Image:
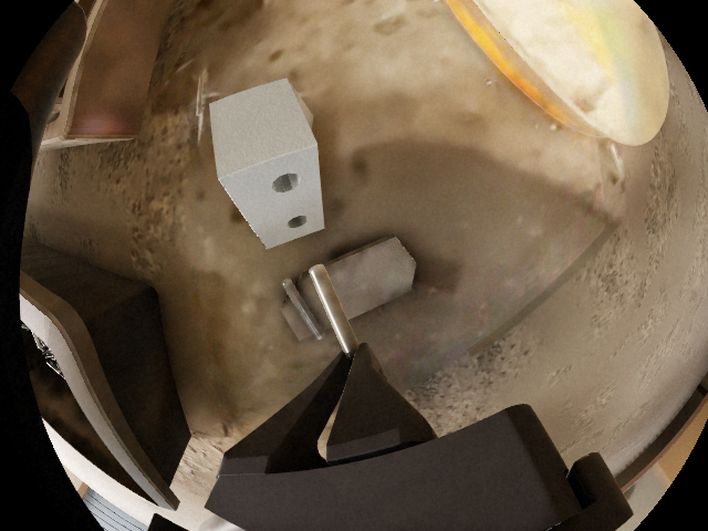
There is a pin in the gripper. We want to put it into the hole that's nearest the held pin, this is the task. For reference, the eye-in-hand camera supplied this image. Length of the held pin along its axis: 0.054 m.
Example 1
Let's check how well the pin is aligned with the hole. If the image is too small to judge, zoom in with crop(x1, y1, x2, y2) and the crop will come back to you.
crop(240, 180, 410, 350)
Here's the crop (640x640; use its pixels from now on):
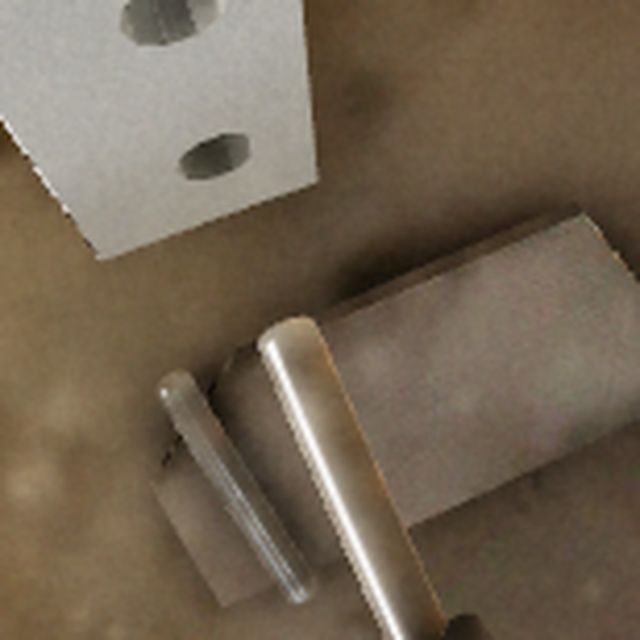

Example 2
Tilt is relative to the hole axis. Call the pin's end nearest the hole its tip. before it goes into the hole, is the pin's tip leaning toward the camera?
yes

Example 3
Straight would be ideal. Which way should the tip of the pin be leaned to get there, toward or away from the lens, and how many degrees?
Away from the lens, 7.2°

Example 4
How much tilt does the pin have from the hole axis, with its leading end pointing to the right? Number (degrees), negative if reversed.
-2.3

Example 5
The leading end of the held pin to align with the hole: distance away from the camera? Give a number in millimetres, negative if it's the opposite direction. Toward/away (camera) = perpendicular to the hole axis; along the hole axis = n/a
-1.7

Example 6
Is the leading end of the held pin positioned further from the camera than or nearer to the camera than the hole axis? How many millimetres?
1.7 mm further

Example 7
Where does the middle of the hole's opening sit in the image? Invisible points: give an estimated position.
(217, 157)

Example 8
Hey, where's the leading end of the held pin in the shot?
(283, 325)

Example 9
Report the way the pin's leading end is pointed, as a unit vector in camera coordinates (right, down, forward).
[-0.40, -0.91, 0.10]

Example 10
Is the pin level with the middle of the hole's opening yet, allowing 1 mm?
no

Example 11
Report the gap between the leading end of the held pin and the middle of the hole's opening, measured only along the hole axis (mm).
22.8

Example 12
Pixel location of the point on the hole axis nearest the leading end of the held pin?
(277, 322)

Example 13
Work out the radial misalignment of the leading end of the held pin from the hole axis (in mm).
1.8
